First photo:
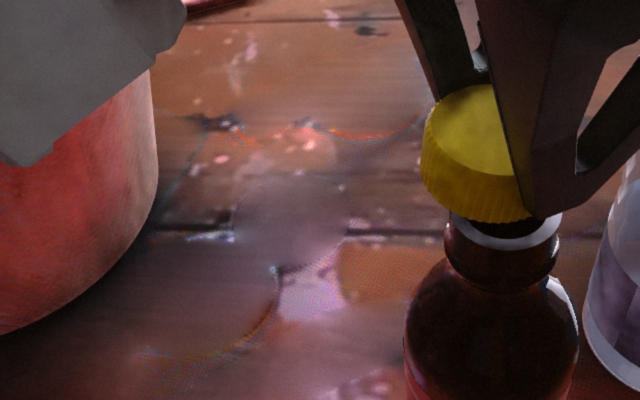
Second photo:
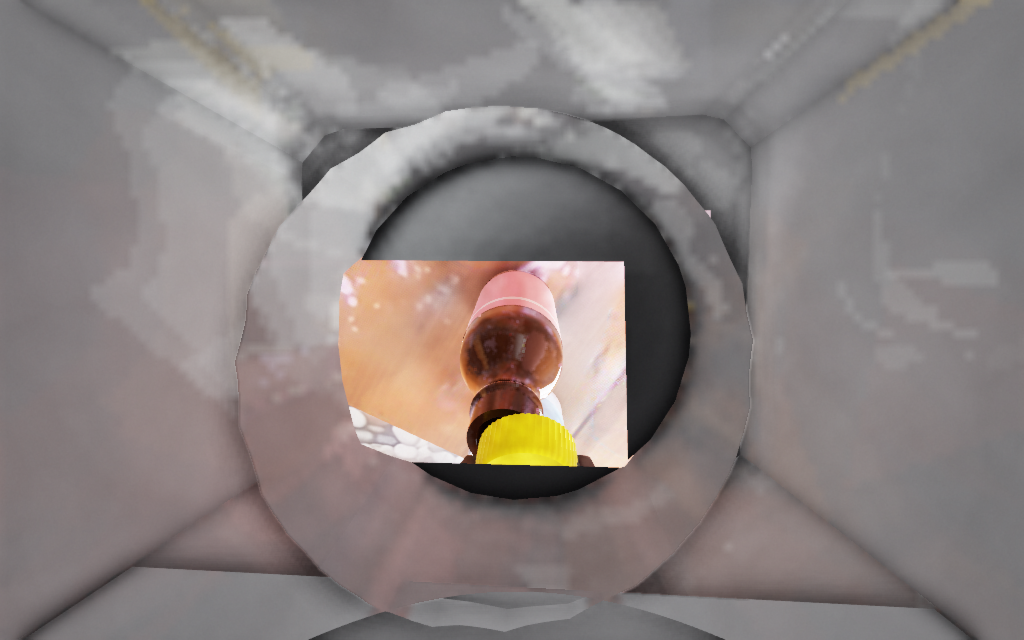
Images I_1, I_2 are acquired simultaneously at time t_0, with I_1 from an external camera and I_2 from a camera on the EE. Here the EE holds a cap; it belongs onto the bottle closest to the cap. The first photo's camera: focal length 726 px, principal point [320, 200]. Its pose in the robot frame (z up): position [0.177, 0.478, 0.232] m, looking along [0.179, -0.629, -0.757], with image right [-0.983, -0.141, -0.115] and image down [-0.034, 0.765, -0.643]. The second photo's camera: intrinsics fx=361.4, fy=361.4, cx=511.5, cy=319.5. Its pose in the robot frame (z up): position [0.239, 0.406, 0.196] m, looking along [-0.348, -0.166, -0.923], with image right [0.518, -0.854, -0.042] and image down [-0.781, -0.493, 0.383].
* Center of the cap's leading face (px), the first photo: [487, 171]
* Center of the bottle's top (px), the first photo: [504, 206]
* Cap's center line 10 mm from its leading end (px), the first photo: [494, 140]
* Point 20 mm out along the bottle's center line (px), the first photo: [512, 144]
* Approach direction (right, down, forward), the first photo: [0.12, 0.64, 0.76]
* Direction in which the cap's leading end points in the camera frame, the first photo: [0.01, 0.66, 0.75]
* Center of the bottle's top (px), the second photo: [504, 440]
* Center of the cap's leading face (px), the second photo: [527, 449]
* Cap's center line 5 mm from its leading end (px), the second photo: [526, 462]
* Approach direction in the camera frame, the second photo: [0.04, -0.38, 0.92]
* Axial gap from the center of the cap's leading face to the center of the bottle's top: 4 mm
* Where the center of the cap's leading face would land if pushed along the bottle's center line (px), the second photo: [527, 440]
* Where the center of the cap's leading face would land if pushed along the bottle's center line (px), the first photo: [486, 184]
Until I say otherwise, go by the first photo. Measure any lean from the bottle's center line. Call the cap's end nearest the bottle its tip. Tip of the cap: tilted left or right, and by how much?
Left by 5°
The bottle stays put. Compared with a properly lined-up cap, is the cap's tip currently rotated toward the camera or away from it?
The tip is rotated 2° toward the camera.
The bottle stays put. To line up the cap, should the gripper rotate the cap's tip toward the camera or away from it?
Rotate the tip 2° away from the camera.
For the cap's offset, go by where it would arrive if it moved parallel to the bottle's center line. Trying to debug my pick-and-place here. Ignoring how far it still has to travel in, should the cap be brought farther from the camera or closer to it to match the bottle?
Closer
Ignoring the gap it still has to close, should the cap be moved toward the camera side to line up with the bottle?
Yes
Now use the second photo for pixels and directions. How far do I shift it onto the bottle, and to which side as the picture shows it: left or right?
8 mm to the left
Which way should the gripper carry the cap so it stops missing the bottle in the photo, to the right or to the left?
It should carry it to the left.
